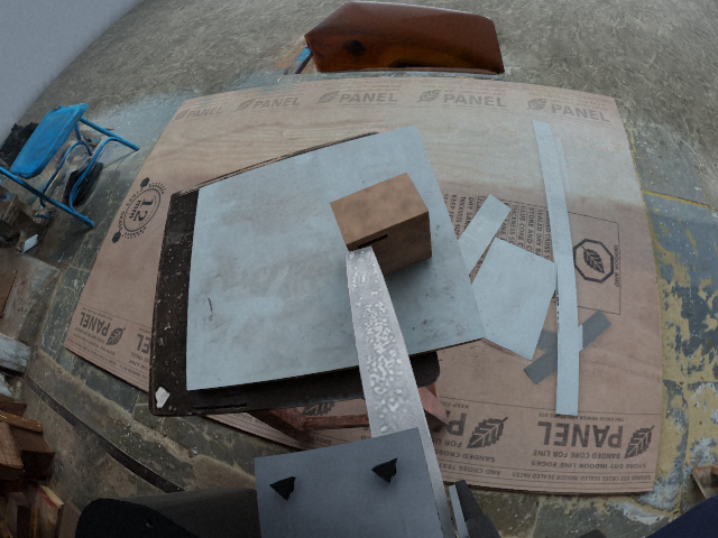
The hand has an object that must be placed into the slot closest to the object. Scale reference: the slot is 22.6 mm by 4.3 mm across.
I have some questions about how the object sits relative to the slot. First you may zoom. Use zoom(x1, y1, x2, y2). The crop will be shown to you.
zoom(260, 220, 390, 350)
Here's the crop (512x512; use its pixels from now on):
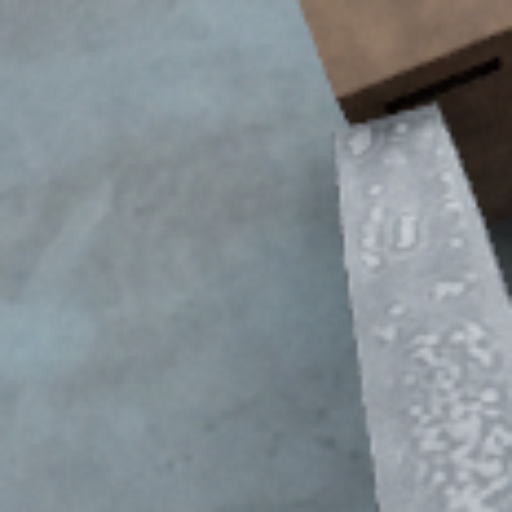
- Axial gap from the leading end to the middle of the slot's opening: 3.4 mm
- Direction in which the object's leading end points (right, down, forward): [-0.16, -0.69, 0.70]
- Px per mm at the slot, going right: 5.6
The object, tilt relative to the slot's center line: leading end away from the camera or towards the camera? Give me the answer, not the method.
Away
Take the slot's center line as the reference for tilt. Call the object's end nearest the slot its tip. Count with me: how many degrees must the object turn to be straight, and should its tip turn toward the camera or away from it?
17 degrees, toward the camera.
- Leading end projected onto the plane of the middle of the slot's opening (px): (380, 107)
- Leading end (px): (386, 123)
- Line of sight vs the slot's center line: 59°
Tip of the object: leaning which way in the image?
Right
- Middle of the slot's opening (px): (442, 86)
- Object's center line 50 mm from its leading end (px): (437, 339)
